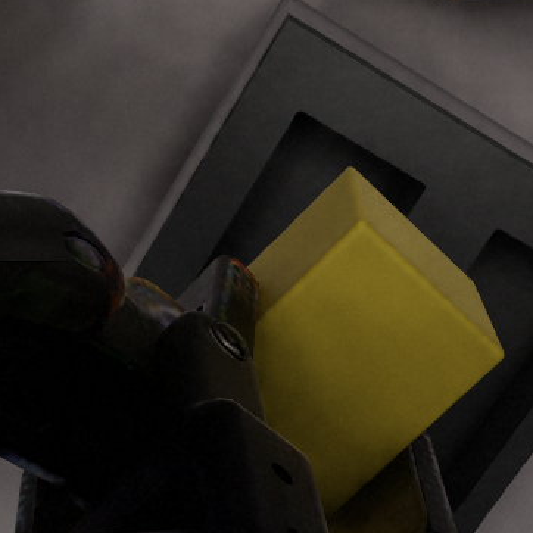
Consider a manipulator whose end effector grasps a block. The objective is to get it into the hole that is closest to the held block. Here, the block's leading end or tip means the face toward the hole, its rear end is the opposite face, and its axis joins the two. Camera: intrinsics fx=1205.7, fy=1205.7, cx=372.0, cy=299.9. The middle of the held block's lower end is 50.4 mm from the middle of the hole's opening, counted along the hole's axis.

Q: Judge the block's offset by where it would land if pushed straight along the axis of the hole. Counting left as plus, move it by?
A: -0.7 mm

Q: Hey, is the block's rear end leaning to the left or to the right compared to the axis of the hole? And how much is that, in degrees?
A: 1° left

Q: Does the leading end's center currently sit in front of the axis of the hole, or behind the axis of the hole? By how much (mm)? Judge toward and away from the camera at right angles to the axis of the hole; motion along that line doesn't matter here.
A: 5.6 mm in front

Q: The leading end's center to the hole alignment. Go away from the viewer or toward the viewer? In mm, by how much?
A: 5.6 mm away

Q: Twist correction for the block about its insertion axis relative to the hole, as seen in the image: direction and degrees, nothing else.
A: counterclockwise 13°
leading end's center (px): (284, 350)
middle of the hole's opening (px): (285, 272)
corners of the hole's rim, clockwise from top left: (298, 109), (427, 185), (273, 420), (148, 356)
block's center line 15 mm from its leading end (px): (284, 390)
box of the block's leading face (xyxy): [96, 163, 475, 518]
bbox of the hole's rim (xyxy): [148, 109, 427, 420]
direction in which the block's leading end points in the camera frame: [-0.07, -0.36, 0.93]
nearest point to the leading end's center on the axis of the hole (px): (290, 381)
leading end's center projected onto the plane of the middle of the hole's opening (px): (281, 246)
